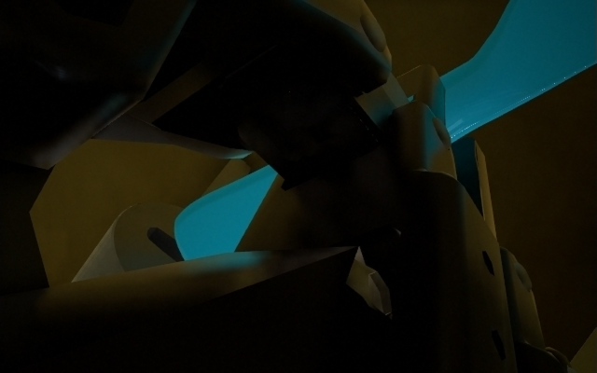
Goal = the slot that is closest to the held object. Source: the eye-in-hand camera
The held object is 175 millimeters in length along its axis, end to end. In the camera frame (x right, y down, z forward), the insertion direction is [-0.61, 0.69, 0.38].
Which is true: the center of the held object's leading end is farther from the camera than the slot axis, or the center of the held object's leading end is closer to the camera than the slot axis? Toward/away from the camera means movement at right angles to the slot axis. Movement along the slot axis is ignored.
closer

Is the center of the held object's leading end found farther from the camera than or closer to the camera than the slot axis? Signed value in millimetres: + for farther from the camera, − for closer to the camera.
-1.8

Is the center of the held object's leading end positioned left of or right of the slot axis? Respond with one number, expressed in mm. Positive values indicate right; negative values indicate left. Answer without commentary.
-0.4

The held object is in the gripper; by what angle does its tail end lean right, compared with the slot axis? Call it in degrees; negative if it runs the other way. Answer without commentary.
+18

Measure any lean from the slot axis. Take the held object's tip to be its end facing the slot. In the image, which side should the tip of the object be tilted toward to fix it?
Right

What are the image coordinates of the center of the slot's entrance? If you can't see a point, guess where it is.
[188, 259]

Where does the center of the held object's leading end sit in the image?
[188, 257]

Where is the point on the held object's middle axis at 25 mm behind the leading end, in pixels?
[256, 219]

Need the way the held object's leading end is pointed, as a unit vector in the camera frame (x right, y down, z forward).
[-0.82, 0.47, 0.34]

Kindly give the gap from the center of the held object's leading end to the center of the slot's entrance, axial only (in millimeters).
1.7

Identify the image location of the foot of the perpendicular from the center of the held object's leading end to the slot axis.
[191, 255]

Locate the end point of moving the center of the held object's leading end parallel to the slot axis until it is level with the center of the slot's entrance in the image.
[185, 261]

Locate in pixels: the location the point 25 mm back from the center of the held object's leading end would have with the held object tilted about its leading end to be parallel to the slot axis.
[237, 198]
